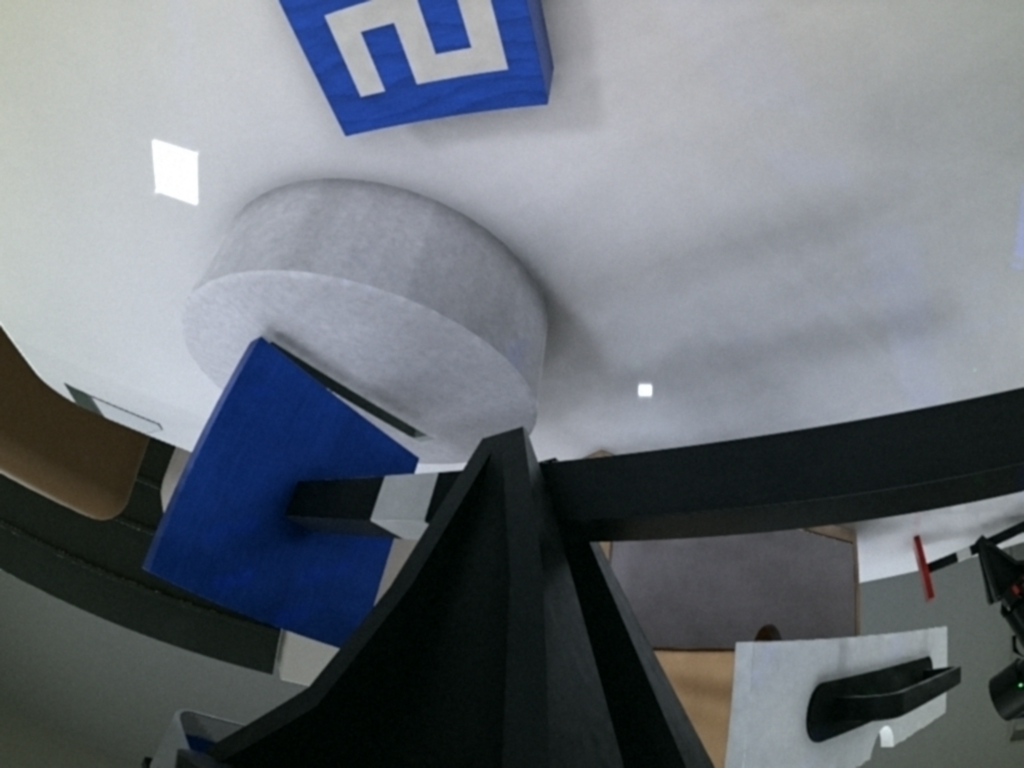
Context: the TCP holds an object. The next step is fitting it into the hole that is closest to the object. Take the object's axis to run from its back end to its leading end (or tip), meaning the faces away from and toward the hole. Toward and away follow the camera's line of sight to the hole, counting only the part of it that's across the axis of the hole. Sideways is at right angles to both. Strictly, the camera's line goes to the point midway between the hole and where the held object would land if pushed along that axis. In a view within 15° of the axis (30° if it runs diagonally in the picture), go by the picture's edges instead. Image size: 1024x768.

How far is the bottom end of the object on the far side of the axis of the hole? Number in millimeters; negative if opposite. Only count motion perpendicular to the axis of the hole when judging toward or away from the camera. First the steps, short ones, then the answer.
Leading end at [340, 405], hole at [349, 395]
Gap along the axis ≈ 10.2 mm
Pushed straight in, it lands at [348, 379]
Its miss has a component of 15.3 px to the near side
Scale that way ≈ 1.13 px/mm
Offset = 15.3 / 1.13 = 13.5 mm
Answer: -13.5

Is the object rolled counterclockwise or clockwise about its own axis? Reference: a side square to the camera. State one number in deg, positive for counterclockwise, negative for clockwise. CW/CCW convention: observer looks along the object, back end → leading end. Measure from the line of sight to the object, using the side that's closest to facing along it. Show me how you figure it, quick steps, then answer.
Across its leading end, its midline runs from [255, 338] to [413, 458]
Square to the camera, that would run from [242, 359] to [440, 448]
So it's rolled about 29° clockwise
Answer: -29

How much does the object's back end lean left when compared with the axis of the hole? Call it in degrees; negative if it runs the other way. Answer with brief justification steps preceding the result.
Leading end at [340, 405]
50 mm back along its center line: [286, 541]
If it were straight, that would be at [302, 548]
The difference has a component of 17.0 px left
At about 3.21 px/mm, that's 17.0 / 3.21 = 5.3 mm
Its back end leans asin(5.3 / 50) = 6° that way, so its leading end points right
Answer: 6

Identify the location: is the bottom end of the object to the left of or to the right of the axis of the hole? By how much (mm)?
Left, 2.1 mm

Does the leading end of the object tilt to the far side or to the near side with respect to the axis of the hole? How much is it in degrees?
Far side, 3°

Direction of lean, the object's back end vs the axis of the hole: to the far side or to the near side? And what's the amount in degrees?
Near side, 3°

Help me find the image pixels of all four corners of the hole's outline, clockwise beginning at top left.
[260, 347], [272, 341], [427, 435], [412, 438]

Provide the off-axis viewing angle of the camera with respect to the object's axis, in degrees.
65°

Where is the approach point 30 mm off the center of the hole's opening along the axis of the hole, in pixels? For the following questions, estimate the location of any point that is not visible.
[328, 470]
